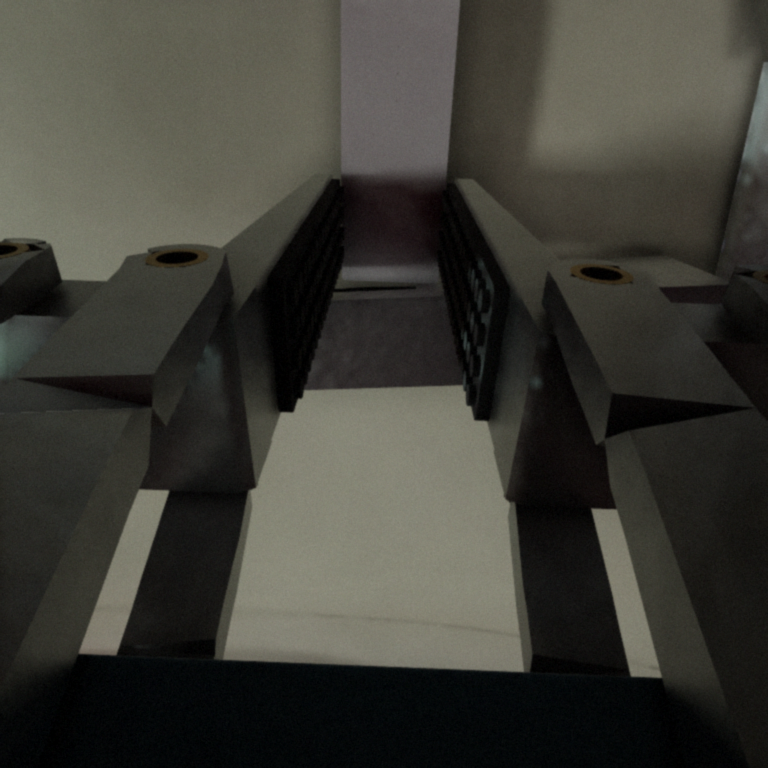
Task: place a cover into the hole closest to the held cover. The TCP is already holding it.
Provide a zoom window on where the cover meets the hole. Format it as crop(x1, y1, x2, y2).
crop(160, 0, 550, 390)
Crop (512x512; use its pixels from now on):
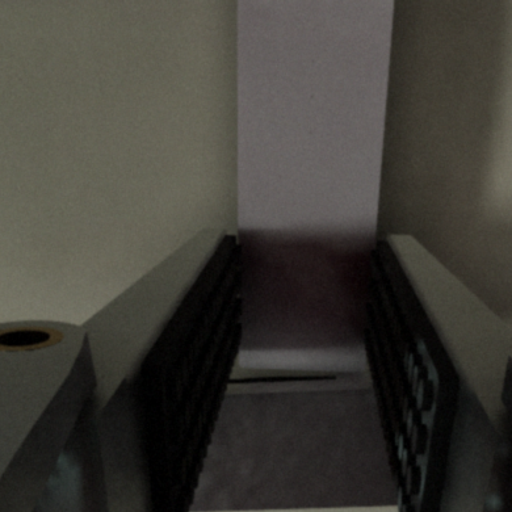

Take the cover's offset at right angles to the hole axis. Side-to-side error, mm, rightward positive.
6 mm

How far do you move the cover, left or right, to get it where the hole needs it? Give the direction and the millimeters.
6 mm left

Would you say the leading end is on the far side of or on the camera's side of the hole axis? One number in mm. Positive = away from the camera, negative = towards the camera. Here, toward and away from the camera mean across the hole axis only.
3

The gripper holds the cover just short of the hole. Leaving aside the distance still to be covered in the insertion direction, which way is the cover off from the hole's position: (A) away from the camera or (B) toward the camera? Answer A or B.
A

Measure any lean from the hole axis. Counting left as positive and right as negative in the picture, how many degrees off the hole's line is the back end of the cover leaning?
-5°

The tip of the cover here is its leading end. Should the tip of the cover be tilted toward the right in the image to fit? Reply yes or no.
yes

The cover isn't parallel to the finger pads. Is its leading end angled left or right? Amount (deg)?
0 degrees

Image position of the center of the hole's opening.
x=270, y=379

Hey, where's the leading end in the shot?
x=301, y=369

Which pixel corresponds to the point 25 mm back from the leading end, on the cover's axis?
x=306, y=236

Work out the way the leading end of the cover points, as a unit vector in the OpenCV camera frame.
[-0.03, 0.91, 0.41]

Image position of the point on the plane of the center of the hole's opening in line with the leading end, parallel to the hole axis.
x=302, y=374

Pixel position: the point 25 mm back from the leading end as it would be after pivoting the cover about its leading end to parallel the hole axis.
x=295, y=236
